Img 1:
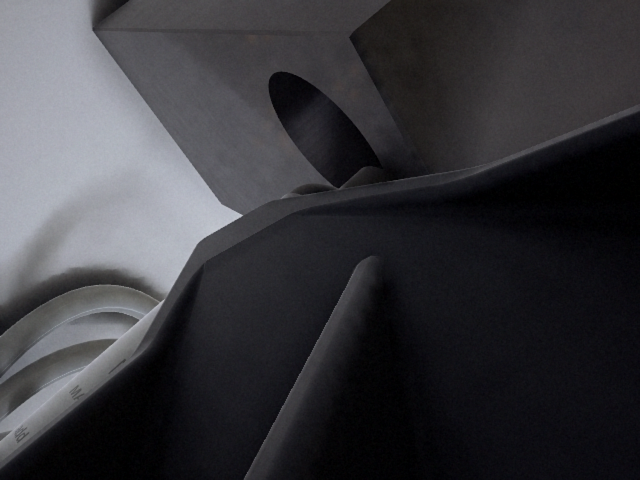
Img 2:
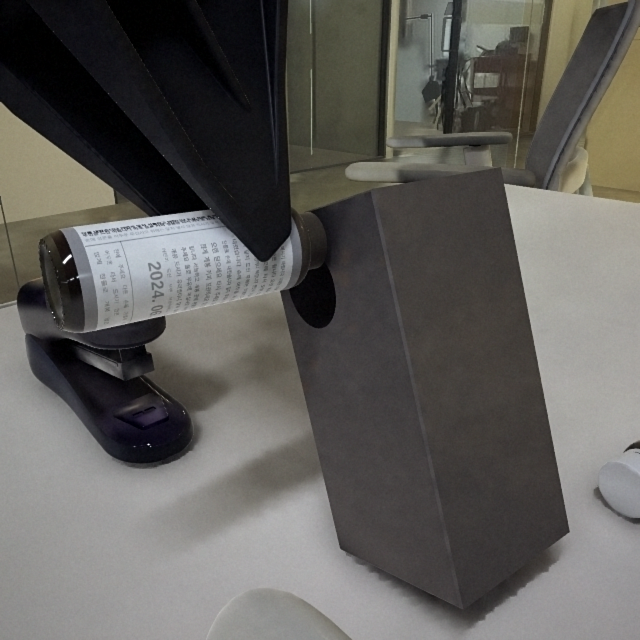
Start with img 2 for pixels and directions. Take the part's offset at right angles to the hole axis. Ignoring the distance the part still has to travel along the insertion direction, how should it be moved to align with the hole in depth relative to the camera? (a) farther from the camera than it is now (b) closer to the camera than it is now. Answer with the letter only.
a
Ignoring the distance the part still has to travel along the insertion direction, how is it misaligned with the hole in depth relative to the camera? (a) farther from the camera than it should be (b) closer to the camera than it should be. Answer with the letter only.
b
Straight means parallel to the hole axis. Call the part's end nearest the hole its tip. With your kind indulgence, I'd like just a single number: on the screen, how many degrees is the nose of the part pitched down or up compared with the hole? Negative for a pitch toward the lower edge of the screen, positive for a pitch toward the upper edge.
-2°
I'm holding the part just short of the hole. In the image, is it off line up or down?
up
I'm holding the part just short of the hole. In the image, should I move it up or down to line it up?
down
